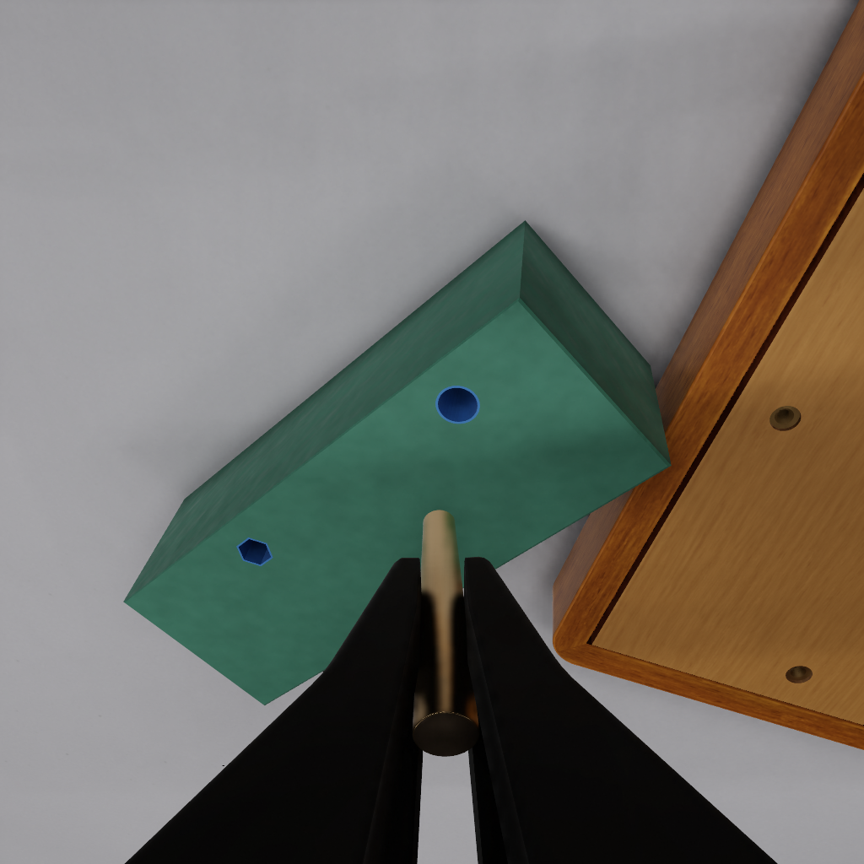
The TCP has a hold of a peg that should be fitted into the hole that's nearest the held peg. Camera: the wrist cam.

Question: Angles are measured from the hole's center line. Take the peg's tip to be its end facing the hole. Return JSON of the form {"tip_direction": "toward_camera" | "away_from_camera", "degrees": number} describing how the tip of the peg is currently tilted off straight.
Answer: {"tip_direction": "away_from_camera", "degrees": 4}
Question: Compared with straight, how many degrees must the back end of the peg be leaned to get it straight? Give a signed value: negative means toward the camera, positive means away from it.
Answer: +4°
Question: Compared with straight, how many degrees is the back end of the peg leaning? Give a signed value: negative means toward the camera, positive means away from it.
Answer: -4°
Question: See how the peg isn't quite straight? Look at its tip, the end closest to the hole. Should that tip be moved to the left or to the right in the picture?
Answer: Right
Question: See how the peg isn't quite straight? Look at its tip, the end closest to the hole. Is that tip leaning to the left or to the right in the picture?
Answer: Left
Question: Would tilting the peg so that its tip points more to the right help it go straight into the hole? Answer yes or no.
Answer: yes
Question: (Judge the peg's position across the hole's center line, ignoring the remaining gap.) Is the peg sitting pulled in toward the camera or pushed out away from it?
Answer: Pushed out away from the camera, 2 mm.
